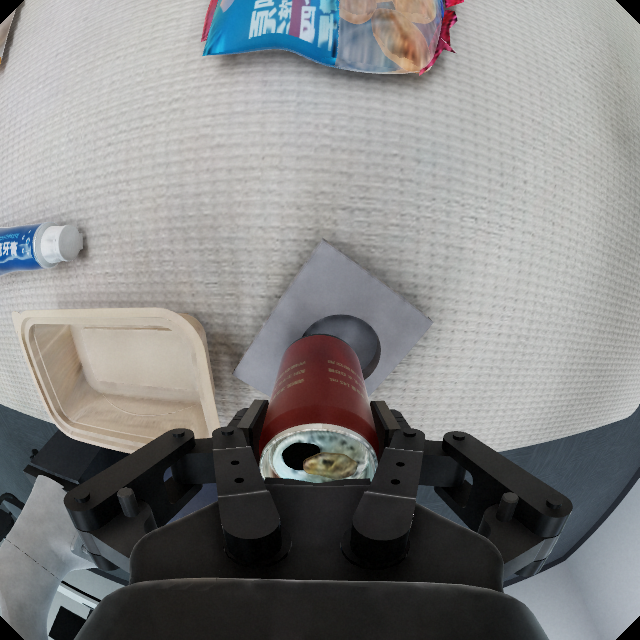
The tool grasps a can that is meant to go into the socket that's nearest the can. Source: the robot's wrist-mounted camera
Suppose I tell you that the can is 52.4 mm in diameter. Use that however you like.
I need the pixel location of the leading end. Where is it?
(319, 370)
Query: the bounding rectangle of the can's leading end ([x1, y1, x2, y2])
[279, 333, 359, 403]
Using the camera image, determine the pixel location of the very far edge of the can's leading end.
(322, 403)
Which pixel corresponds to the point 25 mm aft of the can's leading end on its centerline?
(319, 391)
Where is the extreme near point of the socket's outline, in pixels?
(337, 314)
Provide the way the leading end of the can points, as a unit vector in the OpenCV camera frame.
[0.01, -0.33, 0.94]
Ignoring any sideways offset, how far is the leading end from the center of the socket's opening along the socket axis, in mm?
14 mm
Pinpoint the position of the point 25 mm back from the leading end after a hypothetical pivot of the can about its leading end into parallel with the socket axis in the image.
(320, 392)
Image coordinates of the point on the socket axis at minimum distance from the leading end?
(341, 363)
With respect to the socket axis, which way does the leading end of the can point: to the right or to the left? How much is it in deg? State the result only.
0.6 degrees right
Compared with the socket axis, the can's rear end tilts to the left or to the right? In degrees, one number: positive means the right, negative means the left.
-0.6
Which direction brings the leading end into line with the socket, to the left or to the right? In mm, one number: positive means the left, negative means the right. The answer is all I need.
-14
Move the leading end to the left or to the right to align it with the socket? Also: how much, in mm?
14 mm right
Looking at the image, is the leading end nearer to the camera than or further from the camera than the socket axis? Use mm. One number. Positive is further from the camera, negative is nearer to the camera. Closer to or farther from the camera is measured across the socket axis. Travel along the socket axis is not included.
+4
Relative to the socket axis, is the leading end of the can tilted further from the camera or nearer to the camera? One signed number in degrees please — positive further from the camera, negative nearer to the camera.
+1.8
